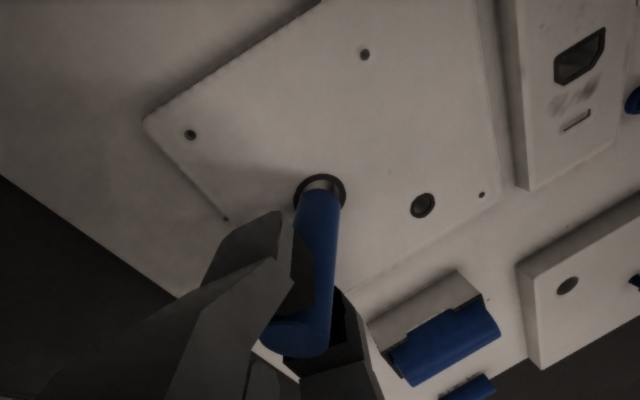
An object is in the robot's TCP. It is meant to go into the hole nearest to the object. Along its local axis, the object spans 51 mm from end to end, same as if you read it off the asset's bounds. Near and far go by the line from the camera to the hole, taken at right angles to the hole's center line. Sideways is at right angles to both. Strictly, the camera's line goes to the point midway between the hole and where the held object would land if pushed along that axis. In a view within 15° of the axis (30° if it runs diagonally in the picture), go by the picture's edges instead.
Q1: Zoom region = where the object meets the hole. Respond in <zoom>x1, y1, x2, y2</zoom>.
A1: <zoom>240, 80, 500, 340</zoom>
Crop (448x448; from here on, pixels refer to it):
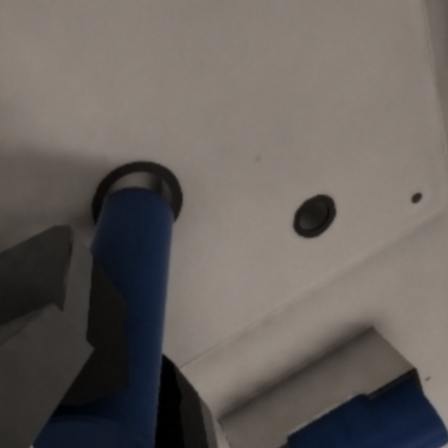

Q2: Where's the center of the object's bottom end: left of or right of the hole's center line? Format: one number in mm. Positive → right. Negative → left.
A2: -1.3

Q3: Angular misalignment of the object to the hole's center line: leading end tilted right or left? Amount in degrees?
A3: right, 22.3°

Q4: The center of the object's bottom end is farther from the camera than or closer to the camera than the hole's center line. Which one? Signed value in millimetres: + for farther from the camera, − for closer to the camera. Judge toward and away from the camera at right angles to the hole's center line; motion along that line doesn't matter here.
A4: -0.8

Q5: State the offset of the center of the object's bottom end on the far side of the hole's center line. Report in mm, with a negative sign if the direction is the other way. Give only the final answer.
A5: -0.8

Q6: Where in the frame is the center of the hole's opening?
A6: (138, 205)

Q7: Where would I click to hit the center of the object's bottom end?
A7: (137, 215)

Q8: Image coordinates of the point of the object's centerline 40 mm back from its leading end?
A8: (105, 378)

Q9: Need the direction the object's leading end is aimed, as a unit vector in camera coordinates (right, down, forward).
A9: [0.12, -0.58, 0.81]

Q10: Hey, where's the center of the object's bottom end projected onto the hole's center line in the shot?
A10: (143, 216)

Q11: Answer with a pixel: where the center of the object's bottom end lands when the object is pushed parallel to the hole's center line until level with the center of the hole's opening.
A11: (131, 205)
